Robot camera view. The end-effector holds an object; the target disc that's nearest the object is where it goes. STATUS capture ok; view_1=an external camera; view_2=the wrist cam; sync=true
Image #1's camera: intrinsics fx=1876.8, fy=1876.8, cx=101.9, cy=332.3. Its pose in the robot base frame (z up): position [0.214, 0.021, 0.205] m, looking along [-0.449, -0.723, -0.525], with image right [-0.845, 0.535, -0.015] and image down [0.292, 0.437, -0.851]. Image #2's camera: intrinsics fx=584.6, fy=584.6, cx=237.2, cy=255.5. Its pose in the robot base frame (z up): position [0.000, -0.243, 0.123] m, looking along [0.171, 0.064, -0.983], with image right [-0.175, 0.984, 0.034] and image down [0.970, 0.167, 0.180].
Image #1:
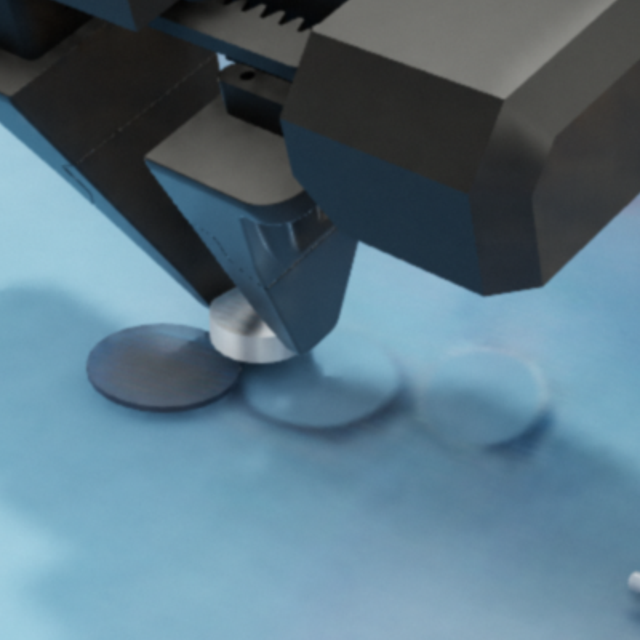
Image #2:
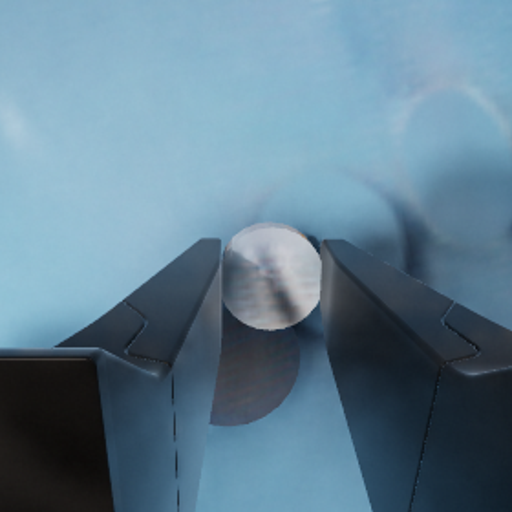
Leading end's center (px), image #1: x=260, y=334
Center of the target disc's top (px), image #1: x=163, y=363
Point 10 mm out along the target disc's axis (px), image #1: x=163, y=319
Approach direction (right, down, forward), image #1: [0.01, 0.85, 0.53]
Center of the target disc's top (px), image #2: x=228, y=359
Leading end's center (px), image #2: x=269, y=271
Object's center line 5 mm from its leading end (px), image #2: x=270, y=278
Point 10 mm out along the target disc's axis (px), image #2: x=229, y=377
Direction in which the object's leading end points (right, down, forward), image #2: [-0.02, -0.23, 0.97]
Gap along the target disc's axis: 2.1 mm
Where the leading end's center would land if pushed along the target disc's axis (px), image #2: x=268, y=269
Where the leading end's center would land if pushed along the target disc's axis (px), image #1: x=260, y=343
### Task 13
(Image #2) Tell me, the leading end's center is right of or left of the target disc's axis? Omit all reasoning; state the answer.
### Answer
Right
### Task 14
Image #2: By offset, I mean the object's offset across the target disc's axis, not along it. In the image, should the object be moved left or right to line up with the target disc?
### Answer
Left
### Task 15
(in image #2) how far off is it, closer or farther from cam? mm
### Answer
closer, 17.1 mm
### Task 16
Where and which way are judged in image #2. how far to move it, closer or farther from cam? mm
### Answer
farther, 17.1 mm
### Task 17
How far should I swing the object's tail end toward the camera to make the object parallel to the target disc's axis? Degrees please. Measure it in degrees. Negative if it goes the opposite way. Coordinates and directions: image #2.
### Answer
3
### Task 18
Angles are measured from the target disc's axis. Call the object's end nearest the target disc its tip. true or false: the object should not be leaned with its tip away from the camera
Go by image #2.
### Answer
false
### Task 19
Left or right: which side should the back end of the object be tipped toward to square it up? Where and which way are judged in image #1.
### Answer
Right
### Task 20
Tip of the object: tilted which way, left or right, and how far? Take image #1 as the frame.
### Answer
2° to the right
